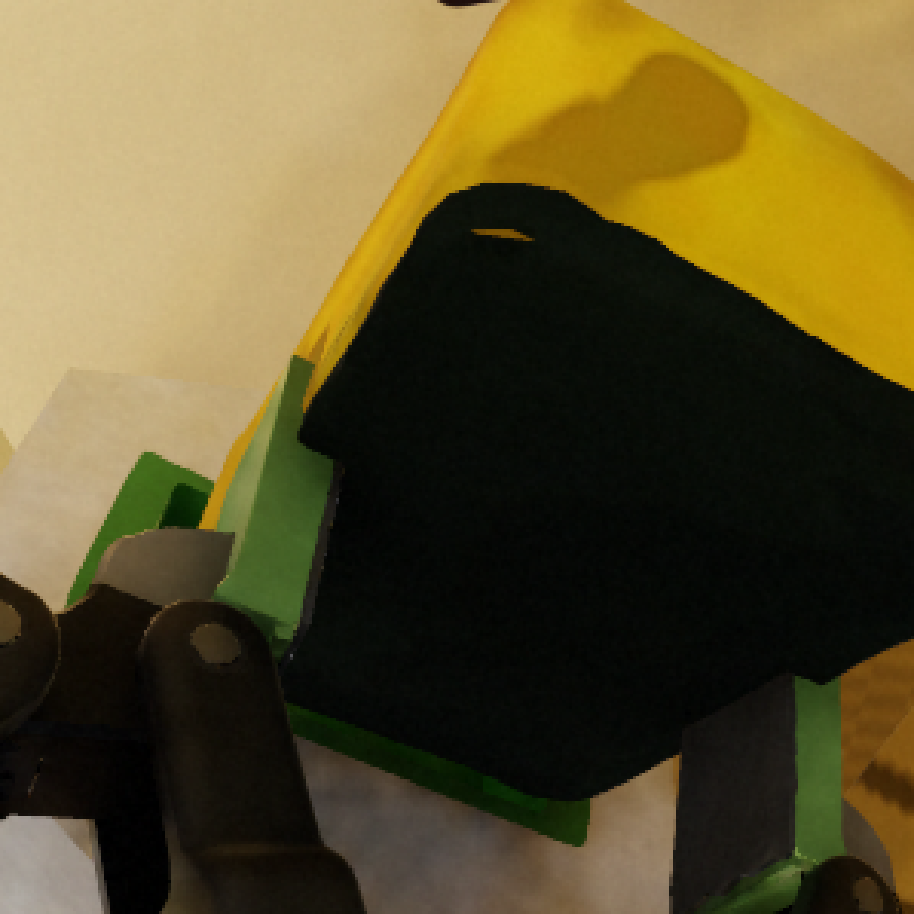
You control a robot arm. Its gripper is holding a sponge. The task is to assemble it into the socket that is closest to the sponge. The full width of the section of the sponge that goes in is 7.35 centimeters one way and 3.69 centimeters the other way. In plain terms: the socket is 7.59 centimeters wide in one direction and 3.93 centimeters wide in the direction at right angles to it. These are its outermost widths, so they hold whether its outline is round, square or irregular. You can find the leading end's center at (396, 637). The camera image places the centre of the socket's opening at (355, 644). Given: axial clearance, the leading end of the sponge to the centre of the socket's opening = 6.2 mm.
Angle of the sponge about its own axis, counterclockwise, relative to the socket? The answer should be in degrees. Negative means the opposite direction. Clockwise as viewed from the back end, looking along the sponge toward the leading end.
2

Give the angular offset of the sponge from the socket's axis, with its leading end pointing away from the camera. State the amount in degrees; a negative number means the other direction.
20

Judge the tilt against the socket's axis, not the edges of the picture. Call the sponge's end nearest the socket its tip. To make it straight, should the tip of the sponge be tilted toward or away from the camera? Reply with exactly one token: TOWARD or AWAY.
TOWARD

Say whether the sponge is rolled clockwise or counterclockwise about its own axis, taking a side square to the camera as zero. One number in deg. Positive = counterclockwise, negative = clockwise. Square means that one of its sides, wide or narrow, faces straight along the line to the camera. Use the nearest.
28

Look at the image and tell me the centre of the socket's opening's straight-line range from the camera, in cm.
19.7 cm

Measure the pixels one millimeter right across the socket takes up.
6.1

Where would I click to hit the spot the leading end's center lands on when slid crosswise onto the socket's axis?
(371, 620)

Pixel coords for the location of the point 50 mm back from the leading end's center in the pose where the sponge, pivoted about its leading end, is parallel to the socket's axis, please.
(559, 409)

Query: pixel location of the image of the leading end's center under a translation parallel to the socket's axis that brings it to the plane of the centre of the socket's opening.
(379, 660)

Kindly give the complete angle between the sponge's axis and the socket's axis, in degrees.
21°
